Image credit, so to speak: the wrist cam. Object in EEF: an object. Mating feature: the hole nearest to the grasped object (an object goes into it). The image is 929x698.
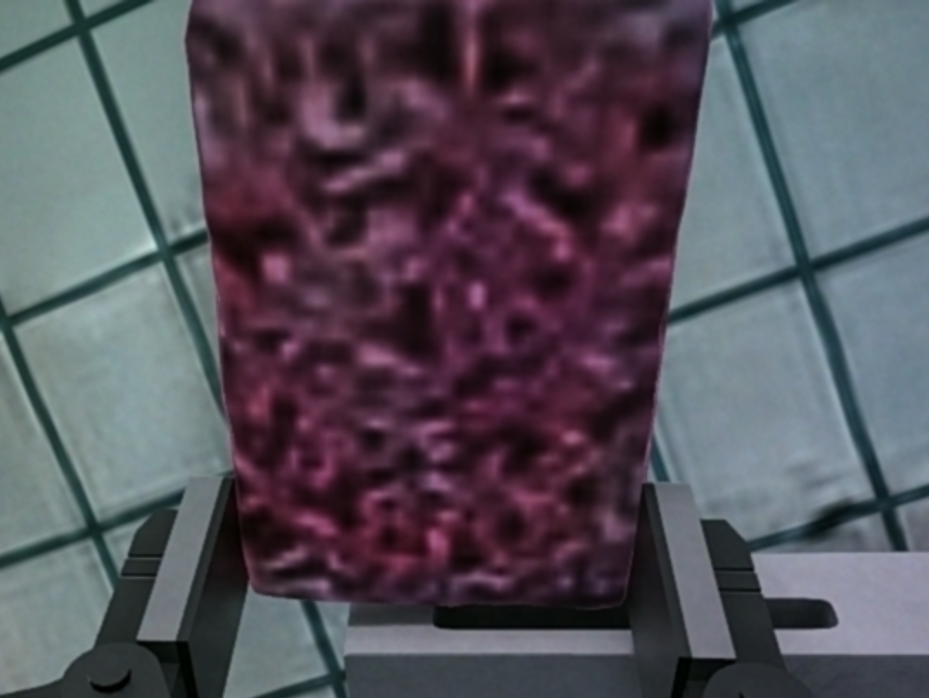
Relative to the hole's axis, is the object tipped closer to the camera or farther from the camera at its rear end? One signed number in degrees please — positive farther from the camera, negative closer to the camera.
5

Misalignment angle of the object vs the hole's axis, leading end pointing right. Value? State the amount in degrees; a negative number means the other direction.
-3

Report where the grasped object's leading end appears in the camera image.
[436, 600]

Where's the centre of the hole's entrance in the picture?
[628, 614]

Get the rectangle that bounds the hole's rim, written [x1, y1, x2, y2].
[430, 597, 841, 630]

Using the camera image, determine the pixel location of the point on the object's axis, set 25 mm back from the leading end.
[436, 467]

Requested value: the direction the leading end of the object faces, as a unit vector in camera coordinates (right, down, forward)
[0.05, 0.83, 0.56]

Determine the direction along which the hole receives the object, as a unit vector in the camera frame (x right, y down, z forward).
[0.11, 0.78, 0.61]

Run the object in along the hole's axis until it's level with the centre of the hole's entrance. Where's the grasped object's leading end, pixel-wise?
[437, 613]
